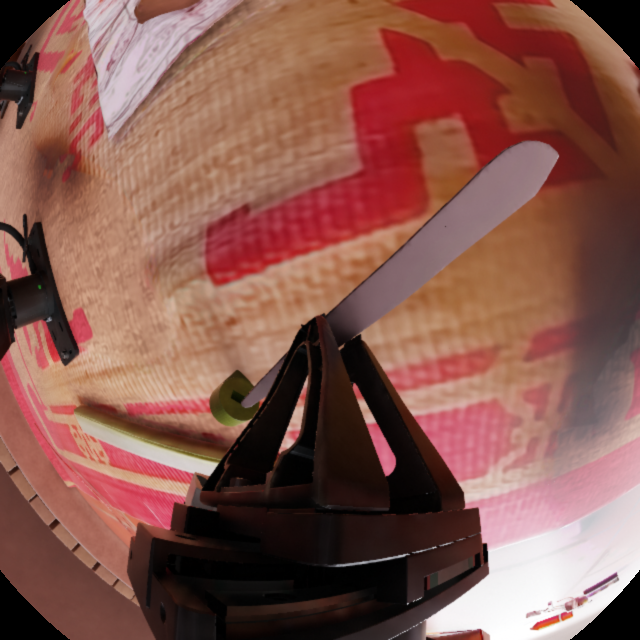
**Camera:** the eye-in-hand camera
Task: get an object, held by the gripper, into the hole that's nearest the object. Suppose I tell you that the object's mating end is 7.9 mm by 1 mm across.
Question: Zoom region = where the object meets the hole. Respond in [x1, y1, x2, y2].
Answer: [200, 360, 300, 460]
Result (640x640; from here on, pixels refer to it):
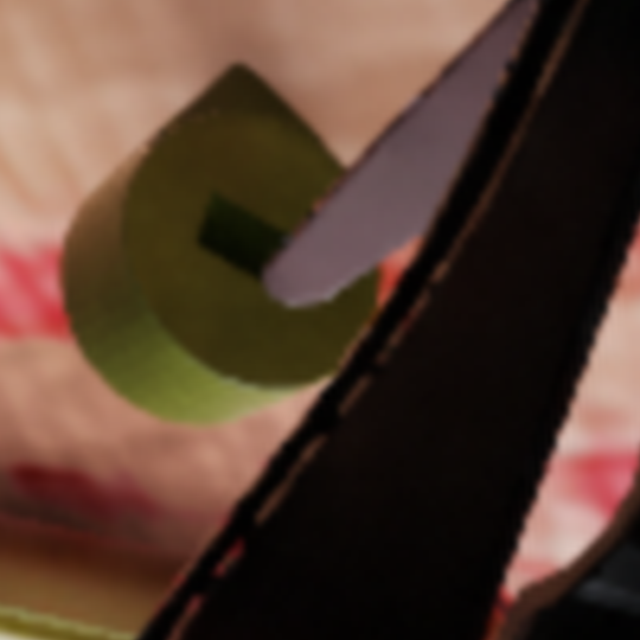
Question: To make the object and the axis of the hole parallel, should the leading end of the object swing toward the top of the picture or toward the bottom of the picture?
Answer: Up
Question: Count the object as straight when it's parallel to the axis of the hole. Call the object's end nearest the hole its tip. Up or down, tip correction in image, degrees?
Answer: Up 5°
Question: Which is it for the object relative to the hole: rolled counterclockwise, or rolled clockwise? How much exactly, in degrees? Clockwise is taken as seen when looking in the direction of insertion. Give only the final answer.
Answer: Counterclockwise, 6°
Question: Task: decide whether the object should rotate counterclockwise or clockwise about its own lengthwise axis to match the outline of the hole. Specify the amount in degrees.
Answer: Clockwise, 6°
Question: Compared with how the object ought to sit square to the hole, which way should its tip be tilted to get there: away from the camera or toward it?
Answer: Away from the camera
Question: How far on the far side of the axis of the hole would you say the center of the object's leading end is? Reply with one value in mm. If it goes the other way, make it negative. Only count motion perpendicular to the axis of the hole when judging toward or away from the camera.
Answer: -2
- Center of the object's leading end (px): (277, 295)
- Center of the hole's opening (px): (258, 248)
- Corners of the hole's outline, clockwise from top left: (212, 190), (322, 254), (304, 305), (192, 242)
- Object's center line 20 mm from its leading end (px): (380, 215)
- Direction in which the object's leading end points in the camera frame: [-0.64, 0.57, 0.52]
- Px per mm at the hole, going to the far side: 8.5
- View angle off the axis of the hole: 33°
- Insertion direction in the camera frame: [-0.67, 0.48, 0.57]
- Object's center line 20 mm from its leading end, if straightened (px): (384, 236)
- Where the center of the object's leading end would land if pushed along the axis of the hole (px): (267, 301)
